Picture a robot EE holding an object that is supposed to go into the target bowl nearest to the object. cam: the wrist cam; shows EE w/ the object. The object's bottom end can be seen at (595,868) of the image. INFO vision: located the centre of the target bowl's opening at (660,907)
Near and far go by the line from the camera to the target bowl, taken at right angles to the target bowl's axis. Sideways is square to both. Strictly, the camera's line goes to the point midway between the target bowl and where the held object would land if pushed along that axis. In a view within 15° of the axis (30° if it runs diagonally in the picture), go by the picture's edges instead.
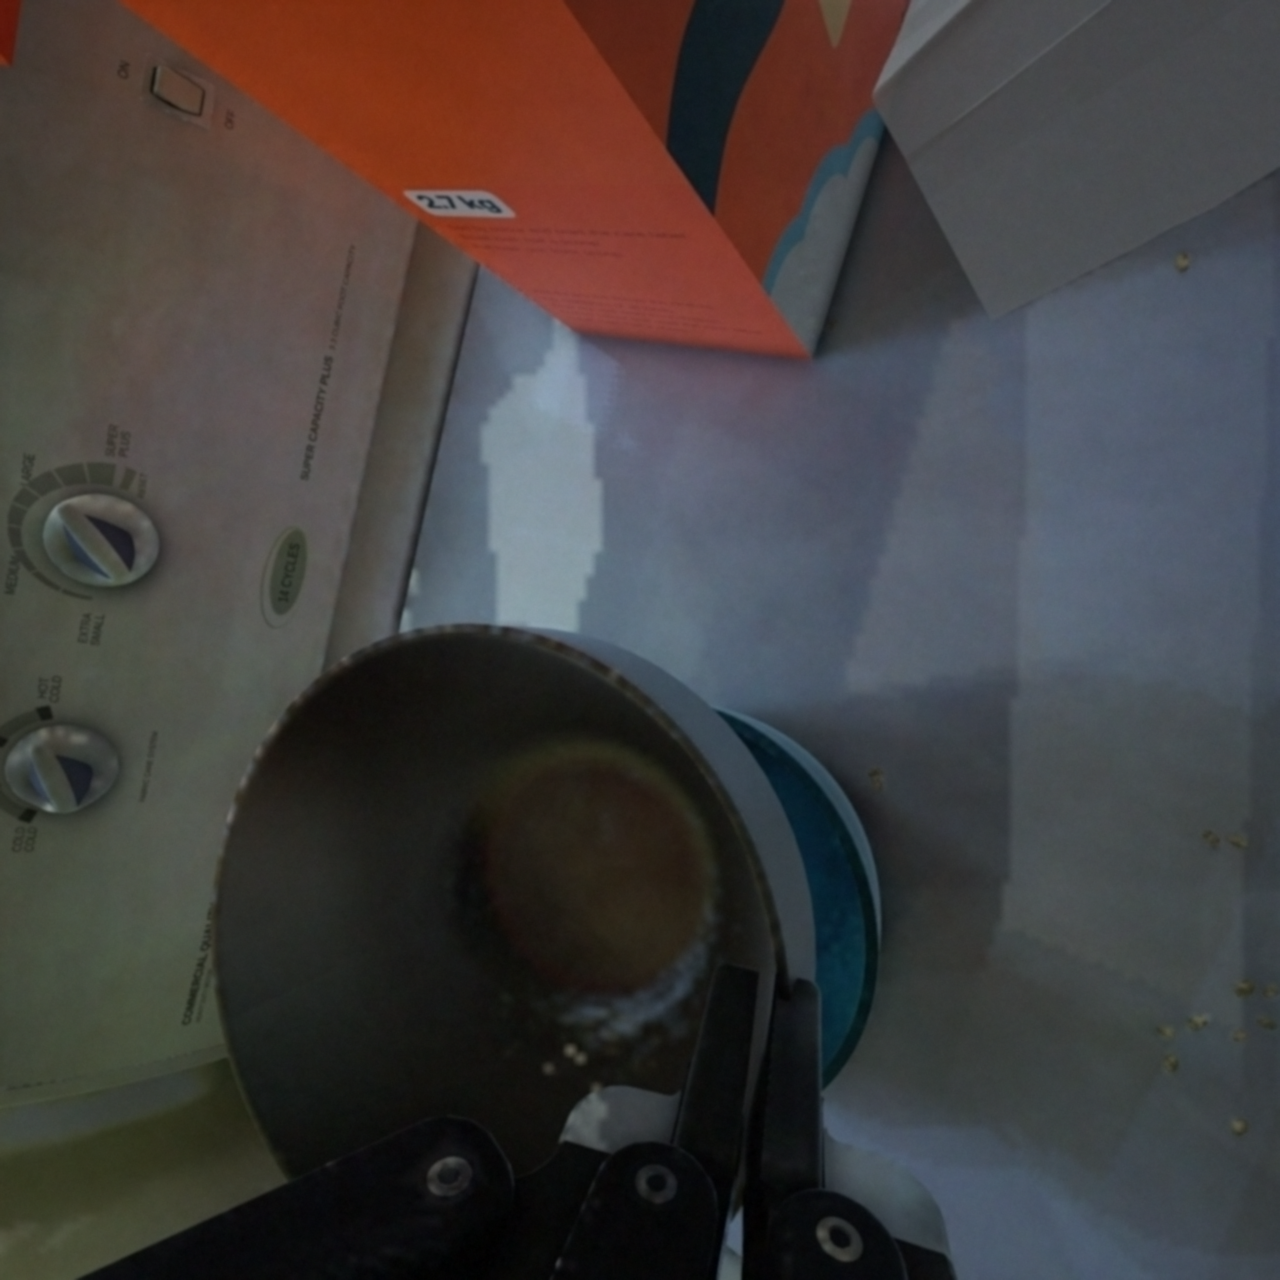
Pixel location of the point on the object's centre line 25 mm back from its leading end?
(548,897)
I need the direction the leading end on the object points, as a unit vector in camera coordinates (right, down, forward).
[0.35, 0.06, 0.93]
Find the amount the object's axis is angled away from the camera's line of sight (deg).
28
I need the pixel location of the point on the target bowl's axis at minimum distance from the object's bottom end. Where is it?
(615,939)
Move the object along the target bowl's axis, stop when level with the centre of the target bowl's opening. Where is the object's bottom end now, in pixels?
(642,844)
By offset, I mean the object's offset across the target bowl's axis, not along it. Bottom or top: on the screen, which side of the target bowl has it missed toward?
top
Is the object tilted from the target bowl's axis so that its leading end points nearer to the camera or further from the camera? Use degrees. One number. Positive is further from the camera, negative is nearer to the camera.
8
